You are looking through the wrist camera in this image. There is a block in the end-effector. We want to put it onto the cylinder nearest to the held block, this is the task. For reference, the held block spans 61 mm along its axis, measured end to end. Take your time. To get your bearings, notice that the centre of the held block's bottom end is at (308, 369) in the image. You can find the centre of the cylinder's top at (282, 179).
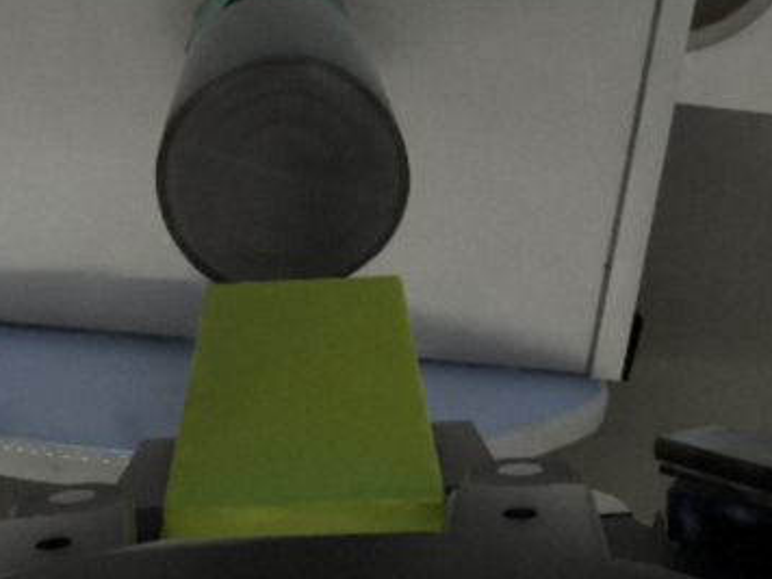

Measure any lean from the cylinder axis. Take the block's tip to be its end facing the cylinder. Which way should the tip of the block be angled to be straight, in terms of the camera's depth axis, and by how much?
Toward the camera, 2°
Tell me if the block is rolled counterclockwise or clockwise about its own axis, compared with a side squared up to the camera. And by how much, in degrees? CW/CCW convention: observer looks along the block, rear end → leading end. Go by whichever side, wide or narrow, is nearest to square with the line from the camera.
Counterclockwise, 2°
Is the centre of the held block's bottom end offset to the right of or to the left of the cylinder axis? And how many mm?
Right, 2.2 mm
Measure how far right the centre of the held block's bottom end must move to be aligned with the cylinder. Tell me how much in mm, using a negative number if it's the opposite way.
-2.2
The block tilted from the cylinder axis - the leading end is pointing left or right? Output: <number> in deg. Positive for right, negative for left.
2
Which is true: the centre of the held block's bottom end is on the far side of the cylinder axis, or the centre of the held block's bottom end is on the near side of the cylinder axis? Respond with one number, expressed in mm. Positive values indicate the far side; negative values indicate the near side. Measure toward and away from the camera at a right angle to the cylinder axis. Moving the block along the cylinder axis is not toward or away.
20.5
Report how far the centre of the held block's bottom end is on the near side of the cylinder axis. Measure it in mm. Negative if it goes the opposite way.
-20.5
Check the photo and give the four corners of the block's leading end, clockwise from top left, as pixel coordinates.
(206, 282), (401, 272), (406, 452), (217, 462)
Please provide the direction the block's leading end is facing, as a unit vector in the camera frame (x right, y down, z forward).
[-0.04, -0.20, 0.98]
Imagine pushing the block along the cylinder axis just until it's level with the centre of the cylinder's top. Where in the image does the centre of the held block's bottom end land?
(302, 289)
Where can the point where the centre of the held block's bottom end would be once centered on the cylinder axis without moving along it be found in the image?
(285, 244)
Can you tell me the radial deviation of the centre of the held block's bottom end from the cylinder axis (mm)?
20.7 mm
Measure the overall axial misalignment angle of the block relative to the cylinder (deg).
3°
